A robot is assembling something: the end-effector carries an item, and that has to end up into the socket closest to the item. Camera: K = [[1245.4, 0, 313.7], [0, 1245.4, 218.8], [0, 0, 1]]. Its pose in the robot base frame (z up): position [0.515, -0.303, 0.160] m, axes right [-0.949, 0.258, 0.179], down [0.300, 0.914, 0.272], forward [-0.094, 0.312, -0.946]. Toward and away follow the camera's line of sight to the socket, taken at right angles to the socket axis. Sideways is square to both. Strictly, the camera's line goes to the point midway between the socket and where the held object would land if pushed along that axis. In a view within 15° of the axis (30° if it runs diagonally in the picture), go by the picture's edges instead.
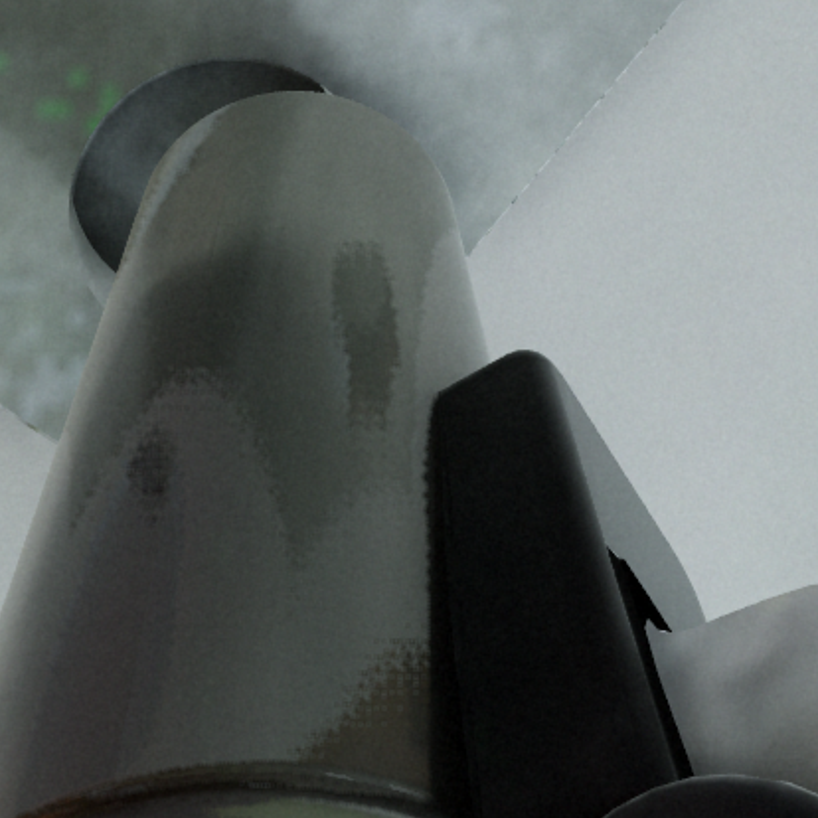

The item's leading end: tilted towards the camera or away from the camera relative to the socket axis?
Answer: towards
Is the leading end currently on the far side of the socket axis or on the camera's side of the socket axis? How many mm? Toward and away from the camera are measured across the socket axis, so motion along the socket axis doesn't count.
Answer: 3 mm to the far side
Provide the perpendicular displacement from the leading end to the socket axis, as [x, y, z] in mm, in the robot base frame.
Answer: [5.6, -2.5, 0.0]
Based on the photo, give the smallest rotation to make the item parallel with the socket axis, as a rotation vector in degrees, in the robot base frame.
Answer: [5, -12, 0]
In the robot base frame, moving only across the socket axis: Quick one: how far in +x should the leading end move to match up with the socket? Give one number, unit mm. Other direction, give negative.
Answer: 6
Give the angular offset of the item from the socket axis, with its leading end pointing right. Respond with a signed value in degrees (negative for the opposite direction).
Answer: 13
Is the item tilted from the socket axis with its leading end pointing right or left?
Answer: right
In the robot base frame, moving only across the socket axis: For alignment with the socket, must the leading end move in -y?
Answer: yes
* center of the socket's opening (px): (229, 213)
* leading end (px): (297, 240)
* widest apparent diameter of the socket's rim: 316 px
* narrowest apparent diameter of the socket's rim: 300 px
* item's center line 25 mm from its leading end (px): (291, 366)
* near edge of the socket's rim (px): (157, 73)
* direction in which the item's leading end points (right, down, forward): [0.01, -0.40, 0.91]
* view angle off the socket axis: 17°
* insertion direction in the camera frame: [-0.18, -0.27, 0.95]
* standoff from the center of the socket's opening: 8 mm
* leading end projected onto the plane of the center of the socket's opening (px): (285, 219)
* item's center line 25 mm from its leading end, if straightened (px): (347, 327)
